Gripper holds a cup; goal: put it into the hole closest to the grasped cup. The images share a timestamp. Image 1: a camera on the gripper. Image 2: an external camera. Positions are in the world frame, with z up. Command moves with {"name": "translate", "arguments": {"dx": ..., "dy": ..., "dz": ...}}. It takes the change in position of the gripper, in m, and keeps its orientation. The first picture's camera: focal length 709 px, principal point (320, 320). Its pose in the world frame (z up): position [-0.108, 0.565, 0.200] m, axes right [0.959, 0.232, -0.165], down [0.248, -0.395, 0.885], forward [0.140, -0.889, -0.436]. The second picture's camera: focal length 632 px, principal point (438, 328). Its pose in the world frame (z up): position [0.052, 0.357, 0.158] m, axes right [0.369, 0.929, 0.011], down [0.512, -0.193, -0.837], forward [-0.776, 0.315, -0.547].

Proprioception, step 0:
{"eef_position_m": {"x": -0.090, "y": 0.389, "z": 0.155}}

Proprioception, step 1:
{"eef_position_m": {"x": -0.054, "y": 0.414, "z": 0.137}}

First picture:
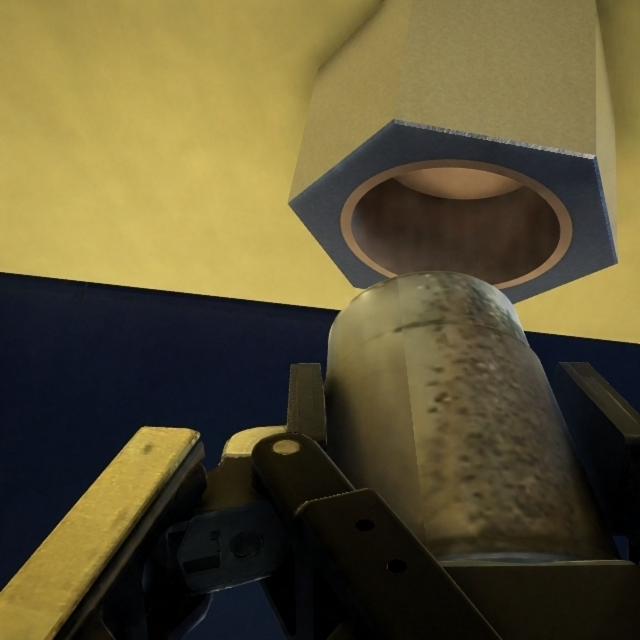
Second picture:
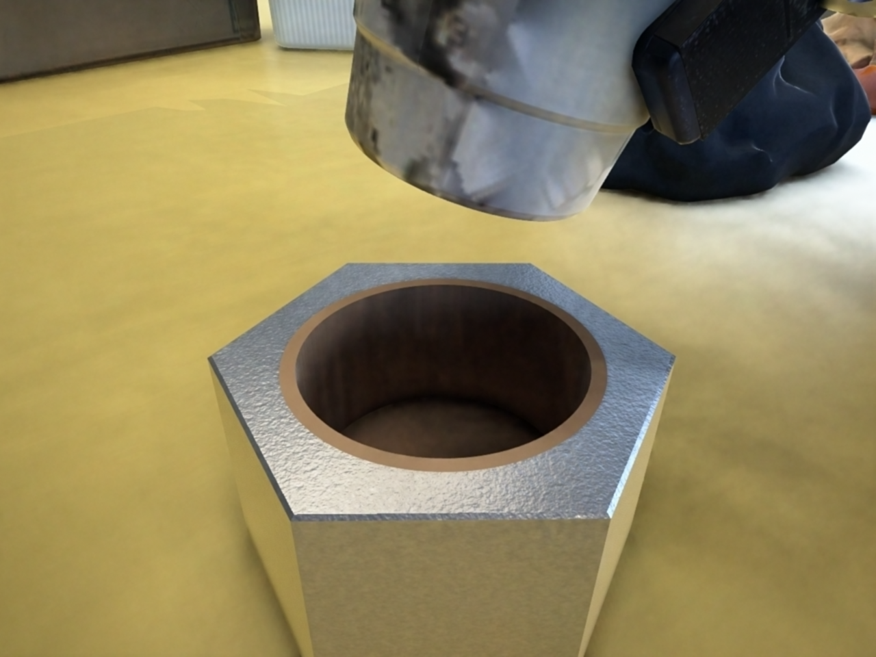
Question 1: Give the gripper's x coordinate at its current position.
-0.054
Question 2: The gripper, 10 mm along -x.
{"name": "translate", "arguments": {"dx": -0.010, "dy": 0.000, "dz": 0.000}}
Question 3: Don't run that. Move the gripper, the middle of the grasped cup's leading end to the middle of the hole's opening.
{"name": "translate", "arguments": {"dx": 0.009, "dy": -0.008, "dz": -0.038}}
